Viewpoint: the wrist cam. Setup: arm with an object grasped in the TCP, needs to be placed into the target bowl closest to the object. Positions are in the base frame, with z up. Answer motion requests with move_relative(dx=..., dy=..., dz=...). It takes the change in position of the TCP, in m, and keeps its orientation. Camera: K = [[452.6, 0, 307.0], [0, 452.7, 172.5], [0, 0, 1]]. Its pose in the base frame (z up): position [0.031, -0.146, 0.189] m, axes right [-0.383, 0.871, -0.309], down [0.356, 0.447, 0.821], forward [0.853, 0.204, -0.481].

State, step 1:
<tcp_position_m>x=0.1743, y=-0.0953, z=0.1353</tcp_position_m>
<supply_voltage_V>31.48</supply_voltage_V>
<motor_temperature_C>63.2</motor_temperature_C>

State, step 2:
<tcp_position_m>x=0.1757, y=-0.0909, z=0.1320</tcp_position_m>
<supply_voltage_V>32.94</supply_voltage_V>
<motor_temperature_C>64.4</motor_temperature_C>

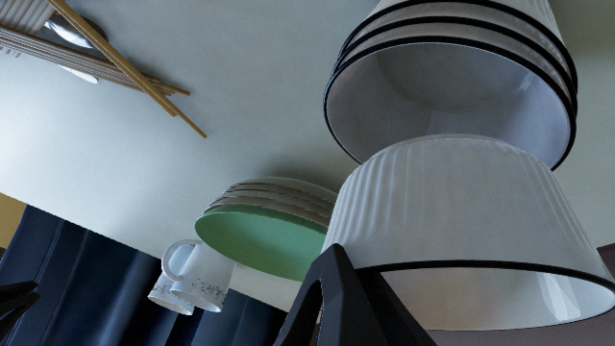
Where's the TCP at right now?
x=0.1757, y=-0.0909, z=0.1320

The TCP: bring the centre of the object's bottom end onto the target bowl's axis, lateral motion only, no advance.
move_relative(dx=0.0011, dy=-0.0058, dz=0.0000)

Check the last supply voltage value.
32.94 V

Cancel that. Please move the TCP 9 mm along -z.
move_relative(dx=0.0000, dy=0.0000, dz=-0.0090)

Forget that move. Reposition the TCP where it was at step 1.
move_relative(dx=-0.0014, dy=-0.0044, dz=0.0033)
